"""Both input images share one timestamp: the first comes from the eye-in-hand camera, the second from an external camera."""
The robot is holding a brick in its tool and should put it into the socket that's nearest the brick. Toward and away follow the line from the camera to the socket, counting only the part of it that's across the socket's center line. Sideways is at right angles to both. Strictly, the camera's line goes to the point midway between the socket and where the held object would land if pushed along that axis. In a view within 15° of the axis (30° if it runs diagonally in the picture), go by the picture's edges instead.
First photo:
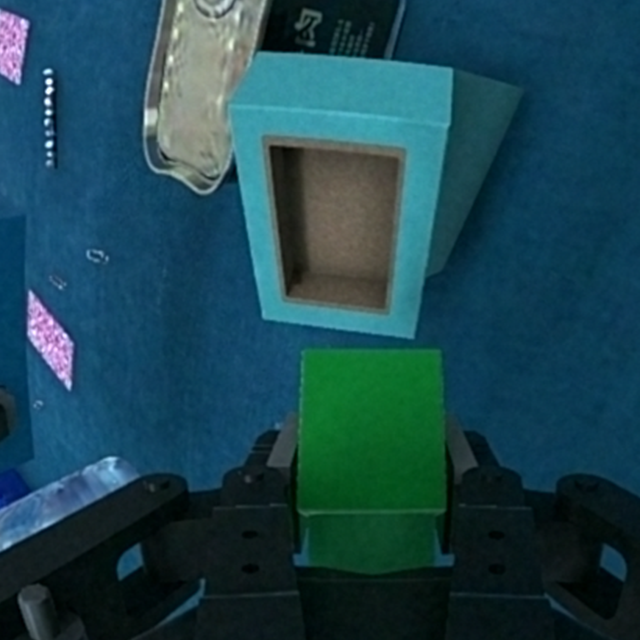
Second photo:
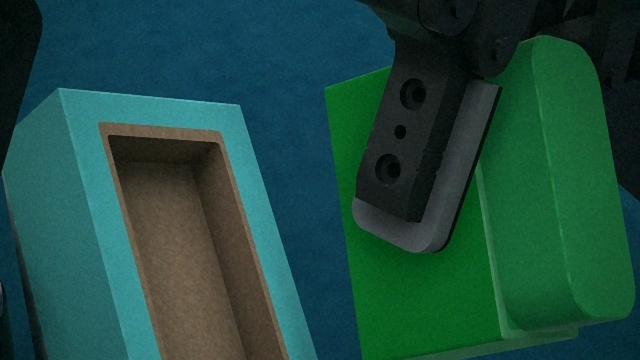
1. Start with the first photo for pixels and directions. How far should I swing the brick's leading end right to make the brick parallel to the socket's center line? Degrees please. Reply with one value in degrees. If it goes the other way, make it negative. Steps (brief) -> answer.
Leading end at (371, 386)
30 mm back along its center line: (371, 498)
If it were straight, that would be at (355, 491)
The difference has a component of 18.7 px right
At about 3.97 px/mm, that's 18.7 / 3.97 = 4.7 mm
Its back end leans asin(4.7 / 30) = 9° that way, so its leading end points left
Final answer: 9
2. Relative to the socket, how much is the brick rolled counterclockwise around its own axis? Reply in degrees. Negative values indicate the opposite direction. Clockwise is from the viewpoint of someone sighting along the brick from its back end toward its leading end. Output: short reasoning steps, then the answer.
Across its leading end, its midline runs from (314, 386) to (428, 386)
Matched to the socket, that would run from (314, 386) to (428, 387)
So it's rolled about 1° counterclockwise
Final answer: 1
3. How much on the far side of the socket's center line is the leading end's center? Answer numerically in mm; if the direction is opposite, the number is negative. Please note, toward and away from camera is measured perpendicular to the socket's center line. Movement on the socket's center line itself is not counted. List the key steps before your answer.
The first photo: leading end at (371, 386), socket at (334, 236)
The second photo: leading end at (384, 227), socket at (199, 261)
Let g be the gap along the axis, d the offset away from the first photo's camera, and s the offset to the right in the first photo
s ≈ 18.3 mm
In the first photo it looks 36.7 mm out along the axis: 0.73 g + 0.68 d - 0.05 s = 36.7
In the second photo it looks 37.9 mm out along the axis: 0.71 g - 0.37 d + 0.59 s = 37.9
Solving: g = 43.0 mm, d = 9.2 mm
Final answer: 9.2
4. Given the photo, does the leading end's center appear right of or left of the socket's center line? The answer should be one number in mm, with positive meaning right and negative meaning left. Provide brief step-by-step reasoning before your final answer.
Leading end at (371, 386), socket at (334, 236)
Gap along the axis ≈ 42.7 mm
Pushed straight in, it lands at (389, 267)
Its miss has a component of 60.0 px right
Scale that way ≈ 3.28 px/mm
Offset = 60.0 / 3.28 = 18.3 mm
Final answer: 18.3
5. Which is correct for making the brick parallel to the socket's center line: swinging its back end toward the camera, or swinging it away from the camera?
Toward
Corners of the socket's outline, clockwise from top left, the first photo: (268, 144), (399, 157), (385, 309), (285, 296)
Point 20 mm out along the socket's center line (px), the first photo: (321, 288)
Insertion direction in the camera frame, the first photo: [0.14, -0.80, 0.58]
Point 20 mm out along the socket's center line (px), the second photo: (251, 225)
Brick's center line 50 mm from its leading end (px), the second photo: (579, 177)
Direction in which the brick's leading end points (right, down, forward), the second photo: [-0.77, 0.22, 0.59]
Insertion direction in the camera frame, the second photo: [-0.63, 0.45, 0.63]
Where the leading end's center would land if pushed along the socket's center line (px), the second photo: (267, 303)
